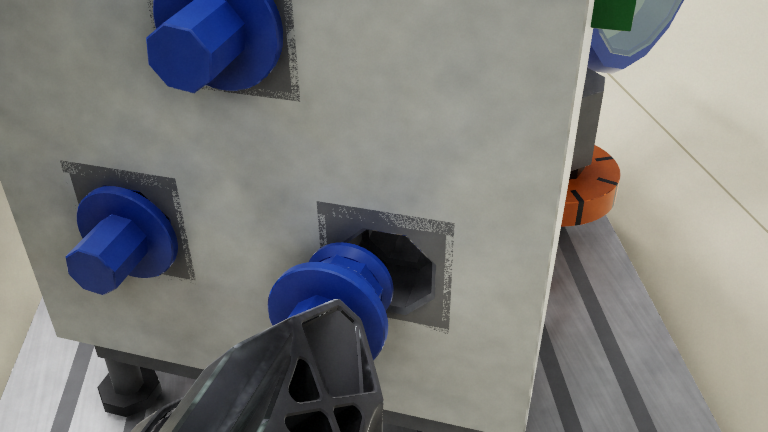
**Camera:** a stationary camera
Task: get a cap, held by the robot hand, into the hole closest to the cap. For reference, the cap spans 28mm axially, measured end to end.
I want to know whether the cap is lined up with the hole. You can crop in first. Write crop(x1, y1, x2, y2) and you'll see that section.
crop(240, 130, 480, 370)
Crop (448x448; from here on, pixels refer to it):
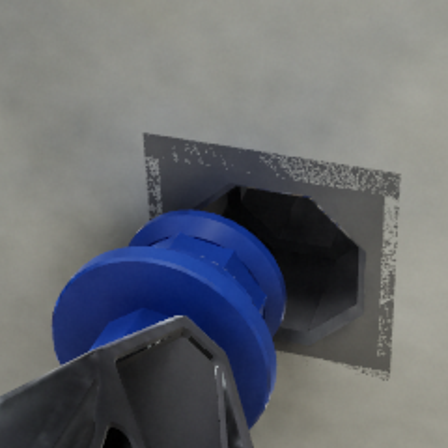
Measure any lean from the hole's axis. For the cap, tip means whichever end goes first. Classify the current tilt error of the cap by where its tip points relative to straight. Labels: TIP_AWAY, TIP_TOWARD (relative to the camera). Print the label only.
TIP_AWAY
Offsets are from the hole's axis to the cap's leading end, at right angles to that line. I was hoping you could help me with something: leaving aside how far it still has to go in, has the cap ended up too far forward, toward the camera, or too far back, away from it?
back
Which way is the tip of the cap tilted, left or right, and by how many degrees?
Right, 3.5 degrees
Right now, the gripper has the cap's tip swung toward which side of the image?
Right
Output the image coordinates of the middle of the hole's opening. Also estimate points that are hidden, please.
(270, 266)
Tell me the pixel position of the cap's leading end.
(211, 273)
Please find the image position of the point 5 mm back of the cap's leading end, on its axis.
(195, 299)
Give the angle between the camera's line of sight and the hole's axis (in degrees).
42.8°
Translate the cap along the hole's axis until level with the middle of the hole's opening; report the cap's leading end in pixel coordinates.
(218, 259)
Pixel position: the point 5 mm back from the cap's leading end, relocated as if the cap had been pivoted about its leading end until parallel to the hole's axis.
(196, 303)
